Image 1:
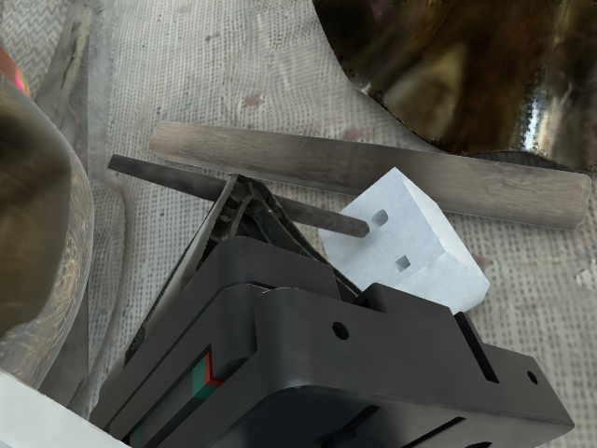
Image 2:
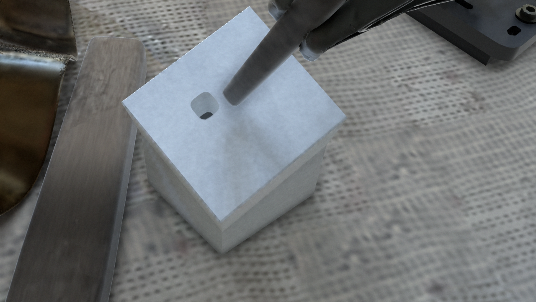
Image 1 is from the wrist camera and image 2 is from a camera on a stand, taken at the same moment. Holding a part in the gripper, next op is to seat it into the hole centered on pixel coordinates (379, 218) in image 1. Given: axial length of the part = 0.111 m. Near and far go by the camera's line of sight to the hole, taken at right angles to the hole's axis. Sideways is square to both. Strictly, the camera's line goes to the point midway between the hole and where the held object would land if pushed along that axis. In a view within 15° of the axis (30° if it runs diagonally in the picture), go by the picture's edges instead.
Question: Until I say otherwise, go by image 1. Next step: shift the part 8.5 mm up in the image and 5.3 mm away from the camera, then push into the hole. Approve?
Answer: Not yet. Swing the part's rear end 12° up in the image, pivoting on its leading end. Then make that move, and push it straight in.

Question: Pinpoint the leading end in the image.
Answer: (364, 230)

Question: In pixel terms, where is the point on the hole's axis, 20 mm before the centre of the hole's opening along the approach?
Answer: (355, 201)

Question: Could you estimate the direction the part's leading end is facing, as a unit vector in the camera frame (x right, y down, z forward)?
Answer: [0.76, 0.19, 0.62]

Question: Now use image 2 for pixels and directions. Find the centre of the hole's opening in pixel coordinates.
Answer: (204, 105)

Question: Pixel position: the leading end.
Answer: (234, 94)

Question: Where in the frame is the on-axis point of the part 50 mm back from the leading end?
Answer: (278, 46)

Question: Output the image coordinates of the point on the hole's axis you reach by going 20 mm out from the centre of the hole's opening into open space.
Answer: (201, 86)

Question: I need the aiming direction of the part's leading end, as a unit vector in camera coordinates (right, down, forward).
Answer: [-0.27, 0.13, 0.95]

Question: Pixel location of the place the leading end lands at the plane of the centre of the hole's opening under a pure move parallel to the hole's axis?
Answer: (234, 103)

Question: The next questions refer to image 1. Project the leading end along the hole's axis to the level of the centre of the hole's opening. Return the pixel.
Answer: (376, 238)

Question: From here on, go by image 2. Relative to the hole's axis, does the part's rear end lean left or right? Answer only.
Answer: Right

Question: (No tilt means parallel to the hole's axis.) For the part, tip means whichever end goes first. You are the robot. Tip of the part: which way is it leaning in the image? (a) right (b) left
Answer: b
